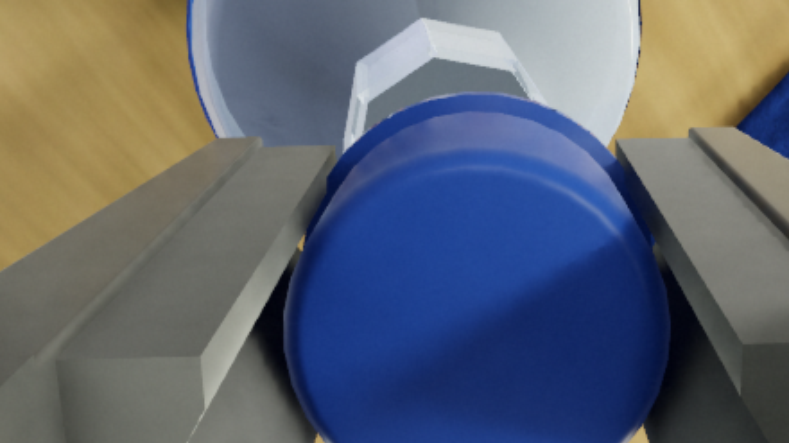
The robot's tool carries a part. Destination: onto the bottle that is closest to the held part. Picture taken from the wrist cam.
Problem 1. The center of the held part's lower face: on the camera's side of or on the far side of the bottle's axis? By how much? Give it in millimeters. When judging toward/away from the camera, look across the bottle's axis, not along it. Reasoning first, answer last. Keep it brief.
Leading end at (478, 263), bottle at (454, 155)
Gap along the axis ≈ 29.9 mm
Pushed straight on, it lands at (452, 172)
Its miss has a component of 16.6 px away from the camera
Scale that way ≈ 7.71 px/mm
Offset = 16.6 / 7.71 = 2.2 mm
Final answer: 2.2 mm to the far side
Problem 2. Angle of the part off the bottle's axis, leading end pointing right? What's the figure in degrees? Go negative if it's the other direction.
5
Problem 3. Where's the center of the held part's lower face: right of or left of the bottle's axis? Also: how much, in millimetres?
0.8 mm left
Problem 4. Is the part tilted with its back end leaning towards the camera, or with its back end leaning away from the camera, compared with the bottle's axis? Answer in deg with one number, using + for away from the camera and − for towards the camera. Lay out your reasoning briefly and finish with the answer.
If it were straight, the part would be seen about 23° from end-on
It's seen about 16° from end-on
Its back end leans 23 - 16 = 7° towards the camera, so its leading end points away from the camera
Final answer: -7
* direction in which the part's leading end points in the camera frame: [-0.01, -0.24, 0.97]
